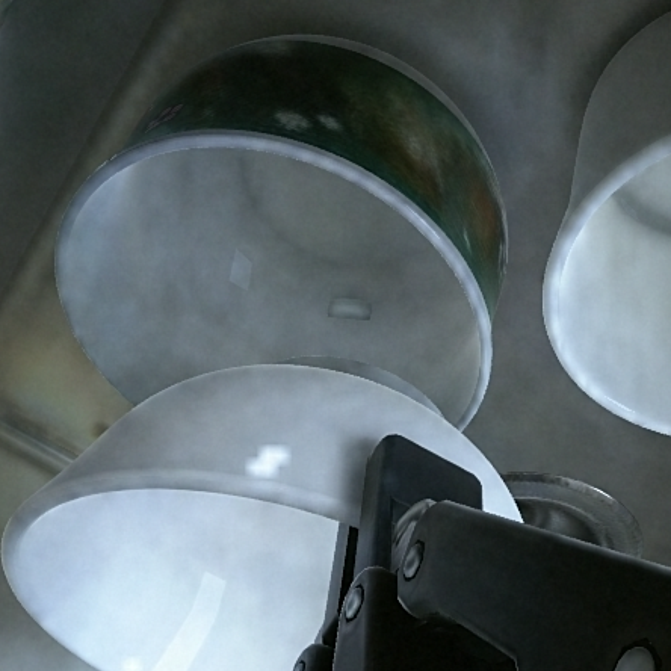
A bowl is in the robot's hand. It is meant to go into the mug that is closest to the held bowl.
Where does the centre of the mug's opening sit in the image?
x=272, y=342
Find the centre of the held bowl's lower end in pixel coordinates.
x=345, y=434
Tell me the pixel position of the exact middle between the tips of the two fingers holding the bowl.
x=409, y=482
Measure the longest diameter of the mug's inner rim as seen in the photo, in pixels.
434 px
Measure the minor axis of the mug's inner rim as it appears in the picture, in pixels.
300 px
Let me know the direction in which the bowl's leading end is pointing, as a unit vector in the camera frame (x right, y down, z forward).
[0.17, -0.73, 0.66]
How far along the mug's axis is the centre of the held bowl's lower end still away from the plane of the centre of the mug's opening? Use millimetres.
9.2 mm
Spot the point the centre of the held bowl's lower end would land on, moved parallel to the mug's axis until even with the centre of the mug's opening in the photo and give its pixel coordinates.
x=352, y=411
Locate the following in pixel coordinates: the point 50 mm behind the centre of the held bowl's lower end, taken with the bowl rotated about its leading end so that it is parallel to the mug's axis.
x=298, y=589
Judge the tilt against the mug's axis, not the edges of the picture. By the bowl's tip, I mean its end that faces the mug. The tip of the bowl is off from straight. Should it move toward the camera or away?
away
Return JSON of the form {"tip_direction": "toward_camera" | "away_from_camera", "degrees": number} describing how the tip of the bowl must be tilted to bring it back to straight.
{"tip_direction": "away_from_camera", "degrees": 1.9}
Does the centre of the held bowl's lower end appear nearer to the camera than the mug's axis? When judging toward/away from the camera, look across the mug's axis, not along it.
no
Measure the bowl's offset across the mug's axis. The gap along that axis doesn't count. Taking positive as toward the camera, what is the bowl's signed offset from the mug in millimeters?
-15.4 mm
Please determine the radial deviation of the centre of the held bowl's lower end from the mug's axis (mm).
31.5 mm
